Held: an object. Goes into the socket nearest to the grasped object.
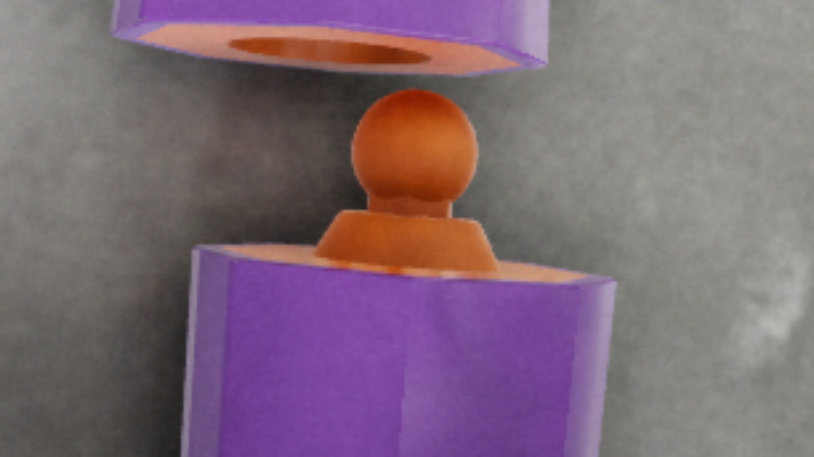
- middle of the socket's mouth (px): [330, 50]
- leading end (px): [419, 89]
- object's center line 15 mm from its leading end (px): [406, 261]
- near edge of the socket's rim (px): [327, 40]
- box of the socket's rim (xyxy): [231, 37, 428, 62]
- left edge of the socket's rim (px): [230, 43]
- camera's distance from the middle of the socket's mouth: 10.2 cm
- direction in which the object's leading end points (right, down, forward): [0.08, -0.99, 0.08]
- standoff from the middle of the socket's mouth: 2.4 mm
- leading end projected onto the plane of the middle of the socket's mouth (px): [421, 62]
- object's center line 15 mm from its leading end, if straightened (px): [407, 261]

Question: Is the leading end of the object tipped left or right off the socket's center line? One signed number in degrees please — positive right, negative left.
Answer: +1

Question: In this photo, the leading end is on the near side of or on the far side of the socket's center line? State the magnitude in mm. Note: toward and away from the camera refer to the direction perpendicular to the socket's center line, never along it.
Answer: 4.1 mm to the far side

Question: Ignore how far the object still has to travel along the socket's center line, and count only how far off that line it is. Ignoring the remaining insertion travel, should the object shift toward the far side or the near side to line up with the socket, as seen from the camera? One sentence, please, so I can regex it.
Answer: It should shift toward the near side.

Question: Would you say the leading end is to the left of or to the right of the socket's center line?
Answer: right

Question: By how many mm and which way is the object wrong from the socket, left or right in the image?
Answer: 7.9 mm right
